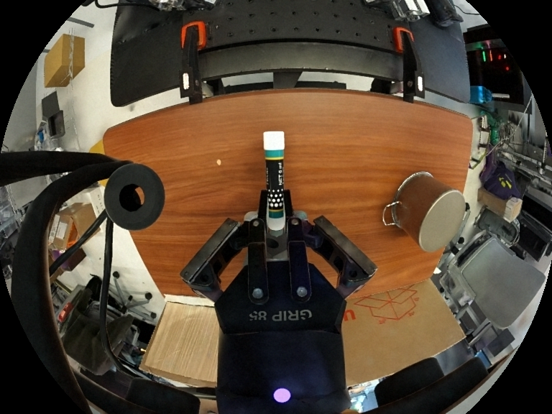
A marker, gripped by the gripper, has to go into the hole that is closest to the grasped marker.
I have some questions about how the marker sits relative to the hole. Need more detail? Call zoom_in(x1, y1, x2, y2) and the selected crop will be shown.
zoom_in(240, 170, 360, 290)
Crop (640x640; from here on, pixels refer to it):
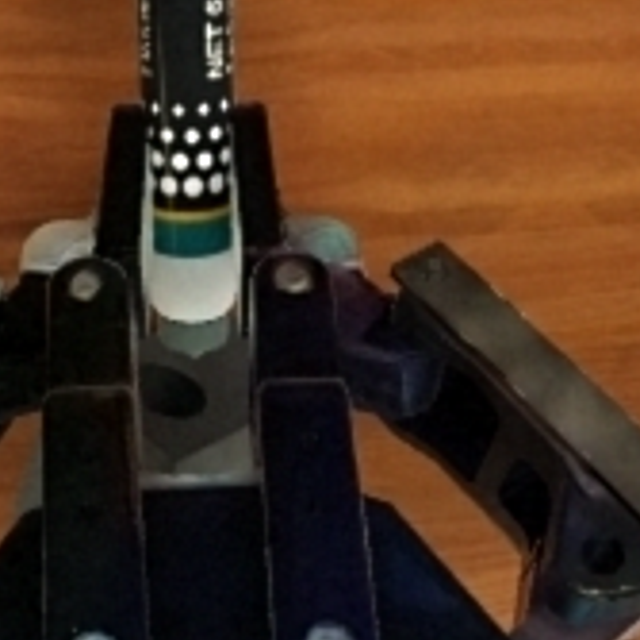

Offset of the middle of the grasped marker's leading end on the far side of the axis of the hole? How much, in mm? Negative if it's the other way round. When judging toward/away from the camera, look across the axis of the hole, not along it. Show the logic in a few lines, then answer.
Leading end at (194, 356), hole at (166, 390)
Gap along the axis ≈ 17.9 mm
Pushed straight in, it lands at (166, 425)
Its miss has a component of 33.0 px nearer to the camera
Scale that way ≈ 2.76 px/mm
Offset = 33.0 / 2.76 = 12.0 mm
So: -12.0

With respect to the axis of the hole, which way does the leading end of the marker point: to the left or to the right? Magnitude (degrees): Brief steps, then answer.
Leading end at (194, 356)
50 mm back along its center line: (187, 103)
If it were straight, that would be at (285, 124)
The difference has a component of 100.3 px to the left
At about 5.74 px/mm, that's 100.3 / 5.74 = 17.5 mm
Its tail end leans asin(17.5 / 50) = 20° that way, so its leading end points to the right
So: Right, 20°

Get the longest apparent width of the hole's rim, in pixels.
86 px

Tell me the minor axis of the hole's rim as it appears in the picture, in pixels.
48 px

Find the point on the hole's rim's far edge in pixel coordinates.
(175, 368)

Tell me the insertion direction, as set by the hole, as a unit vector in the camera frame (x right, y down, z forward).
[-0.32, 0.86, 0.40]

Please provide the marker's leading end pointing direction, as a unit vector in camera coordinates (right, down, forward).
[0.03, 0.94, 0.35]

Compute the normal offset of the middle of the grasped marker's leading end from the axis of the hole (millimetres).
12.2 mm
